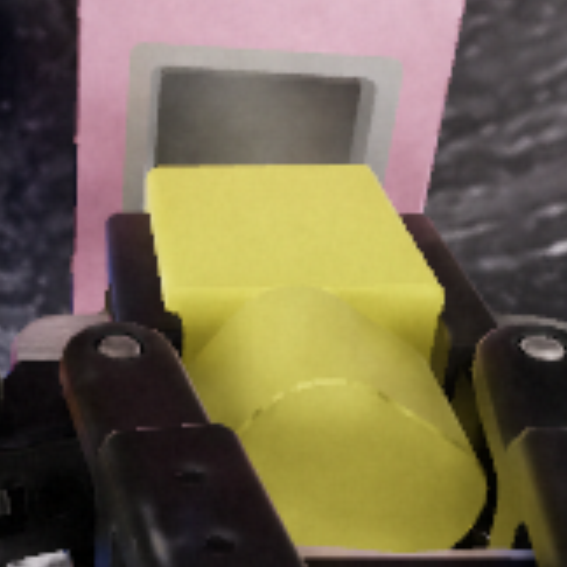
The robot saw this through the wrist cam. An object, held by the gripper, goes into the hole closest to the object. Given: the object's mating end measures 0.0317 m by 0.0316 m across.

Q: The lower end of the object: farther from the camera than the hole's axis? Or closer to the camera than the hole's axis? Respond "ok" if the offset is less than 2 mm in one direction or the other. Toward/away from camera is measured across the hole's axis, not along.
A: ok
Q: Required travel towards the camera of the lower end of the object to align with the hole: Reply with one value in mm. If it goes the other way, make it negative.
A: +1.4
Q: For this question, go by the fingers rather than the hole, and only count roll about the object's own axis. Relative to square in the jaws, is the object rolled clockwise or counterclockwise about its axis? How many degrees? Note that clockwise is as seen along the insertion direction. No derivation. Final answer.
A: 1° counterclockwise
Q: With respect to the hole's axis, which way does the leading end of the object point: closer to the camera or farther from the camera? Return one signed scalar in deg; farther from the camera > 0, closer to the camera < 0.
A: +2
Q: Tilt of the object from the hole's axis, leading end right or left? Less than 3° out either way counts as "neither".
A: Left
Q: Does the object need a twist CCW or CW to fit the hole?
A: It needs a 2° twist CW.
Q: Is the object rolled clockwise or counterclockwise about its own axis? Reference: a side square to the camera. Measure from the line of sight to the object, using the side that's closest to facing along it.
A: Clockwise
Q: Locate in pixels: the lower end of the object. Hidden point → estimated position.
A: [251, 266]
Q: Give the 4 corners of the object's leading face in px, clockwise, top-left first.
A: [146, 166], [373, 163], [348, 358], [140, 359]
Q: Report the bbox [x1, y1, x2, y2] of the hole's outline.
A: [139, 64, 378, 277]
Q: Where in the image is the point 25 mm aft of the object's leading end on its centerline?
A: [278, 352]
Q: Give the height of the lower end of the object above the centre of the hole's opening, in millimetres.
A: 29.7
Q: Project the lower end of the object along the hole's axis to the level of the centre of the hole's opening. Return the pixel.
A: [255, 182]
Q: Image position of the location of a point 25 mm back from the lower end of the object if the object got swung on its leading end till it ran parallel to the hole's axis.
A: [246, 357]
